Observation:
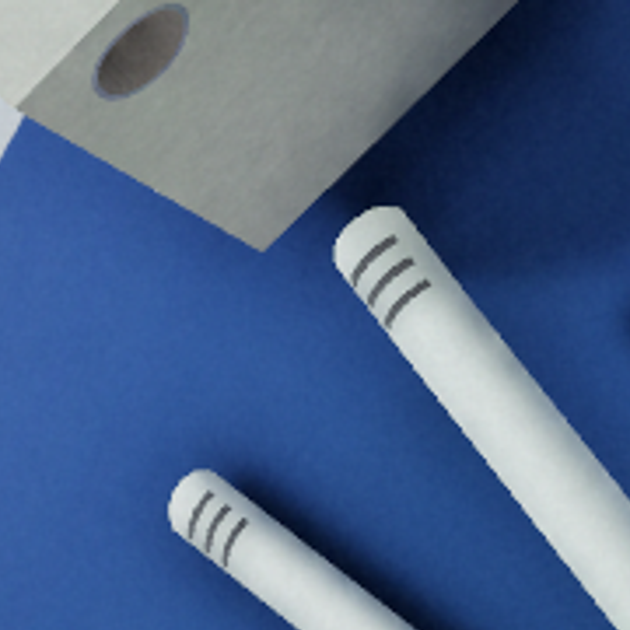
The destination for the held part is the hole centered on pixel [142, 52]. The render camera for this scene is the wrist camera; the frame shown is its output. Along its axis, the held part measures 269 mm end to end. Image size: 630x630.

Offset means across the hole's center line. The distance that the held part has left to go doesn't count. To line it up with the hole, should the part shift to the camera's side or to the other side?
the camera's side
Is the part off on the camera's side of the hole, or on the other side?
the other side
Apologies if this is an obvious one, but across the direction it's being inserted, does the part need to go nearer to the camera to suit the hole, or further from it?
nearer
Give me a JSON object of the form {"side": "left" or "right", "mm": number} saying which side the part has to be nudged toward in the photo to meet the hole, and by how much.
{"side": "left", "mm": 5}
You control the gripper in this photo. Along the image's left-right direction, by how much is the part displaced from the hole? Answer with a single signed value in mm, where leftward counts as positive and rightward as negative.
-5 mm
